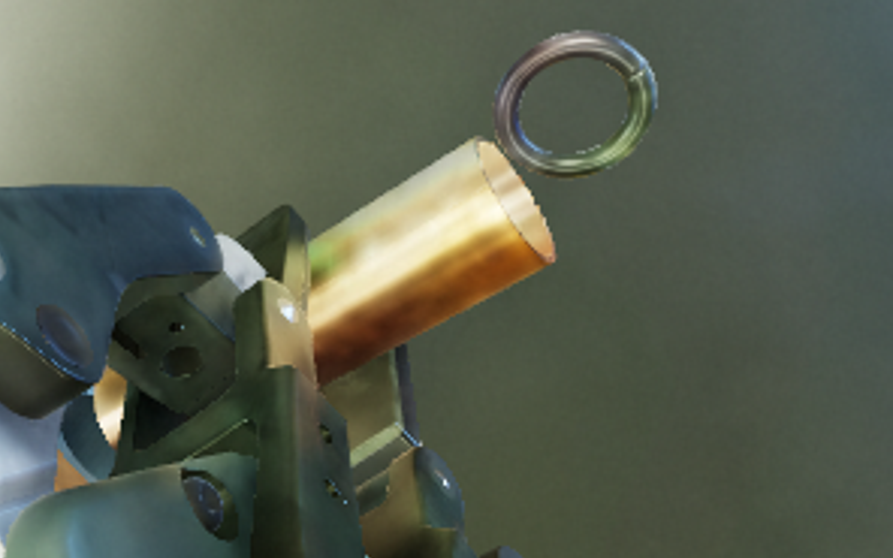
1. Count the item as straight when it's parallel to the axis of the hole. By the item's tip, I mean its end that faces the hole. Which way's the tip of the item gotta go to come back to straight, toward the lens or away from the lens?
Toward
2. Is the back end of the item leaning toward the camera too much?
Yes
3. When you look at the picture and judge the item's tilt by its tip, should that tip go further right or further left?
The tip should go further right.
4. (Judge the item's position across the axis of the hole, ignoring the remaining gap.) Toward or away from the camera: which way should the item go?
Toward the camera
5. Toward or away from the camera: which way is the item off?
Away from the camera
